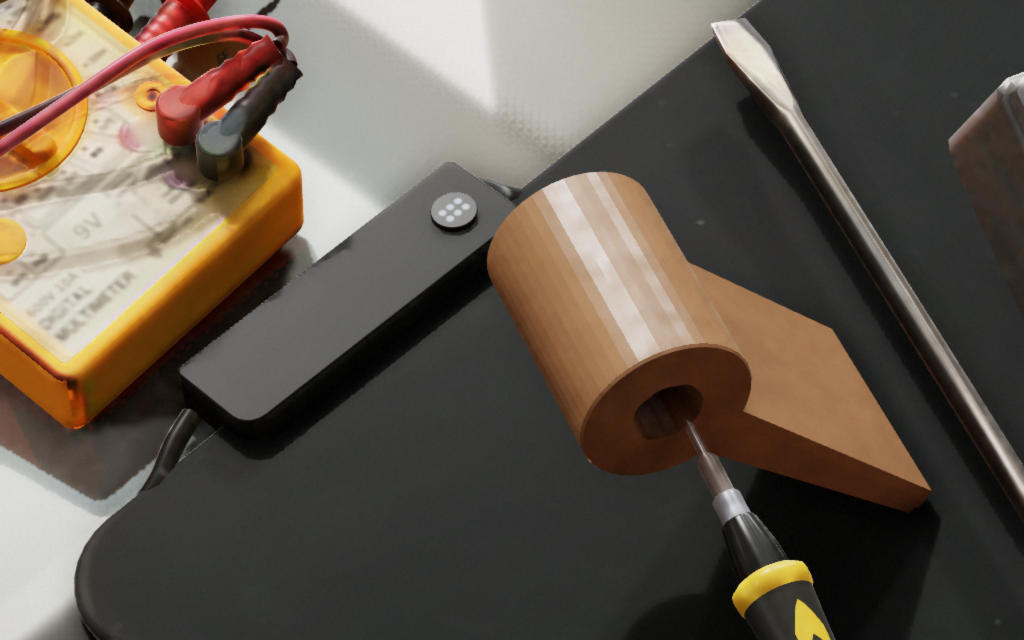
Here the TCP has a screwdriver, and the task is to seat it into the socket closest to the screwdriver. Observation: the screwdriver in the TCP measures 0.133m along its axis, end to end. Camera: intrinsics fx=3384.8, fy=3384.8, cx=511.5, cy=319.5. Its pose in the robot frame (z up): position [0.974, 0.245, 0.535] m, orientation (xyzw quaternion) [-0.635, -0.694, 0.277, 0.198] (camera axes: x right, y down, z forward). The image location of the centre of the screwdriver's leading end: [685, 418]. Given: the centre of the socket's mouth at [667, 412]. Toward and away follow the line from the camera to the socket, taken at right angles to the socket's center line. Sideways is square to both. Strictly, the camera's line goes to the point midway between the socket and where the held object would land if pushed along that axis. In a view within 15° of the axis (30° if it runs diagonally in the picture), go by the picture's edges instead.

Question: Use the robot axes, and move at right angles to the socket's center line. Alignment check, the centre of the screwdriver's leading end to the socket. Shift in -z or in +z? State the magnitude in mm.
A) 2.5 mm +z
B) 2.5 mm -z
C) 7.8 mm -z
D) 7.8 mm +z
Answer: A

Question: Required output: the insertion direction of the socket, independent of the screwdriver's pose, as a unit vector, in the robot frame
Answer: [-0.88, -0.48, 0.00]

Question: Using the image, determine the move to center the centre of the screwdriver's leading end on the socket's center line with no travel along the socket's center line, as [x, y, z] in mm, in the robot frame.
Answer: [1.4, -2.6, 2.5]

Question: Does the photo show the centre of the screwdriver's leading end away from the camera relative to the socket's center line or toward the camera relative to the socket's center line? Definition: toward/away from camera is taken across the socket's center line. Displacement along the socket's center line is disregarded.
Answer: Away

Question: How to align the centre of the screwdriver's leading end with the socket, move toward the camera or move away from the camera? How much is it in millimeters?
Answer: Toward, 3.2 mm

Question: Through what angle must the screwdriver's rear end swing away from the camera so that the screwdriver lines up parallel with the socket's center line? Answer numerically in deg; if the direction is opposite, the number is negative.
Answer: -11.4

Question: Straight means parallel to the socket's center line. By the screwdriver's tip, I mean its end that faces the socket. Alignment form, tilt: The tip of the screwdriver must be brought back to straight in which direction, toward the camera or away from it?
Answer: The tip must be brought back 11.4° away from the camera.

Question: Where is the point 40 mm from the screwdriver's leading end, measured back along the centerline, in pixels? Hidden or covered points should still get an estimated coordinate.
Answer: [782, 609]

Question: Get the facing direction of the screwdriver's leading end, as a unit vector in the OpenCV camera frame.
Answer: [-0.39, -0.81, 0.44]

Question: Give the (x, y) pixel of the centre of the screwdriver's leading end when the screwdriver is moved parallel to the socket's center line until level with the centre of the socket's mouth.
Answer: [683, 415]

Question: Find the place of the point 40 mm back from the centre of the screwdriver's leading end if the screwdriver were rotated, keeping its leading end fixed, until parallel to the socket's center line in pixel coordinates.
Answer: [781, 587]

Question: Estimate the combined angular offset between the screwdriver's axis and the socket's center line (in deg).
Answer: 11.6 degrees
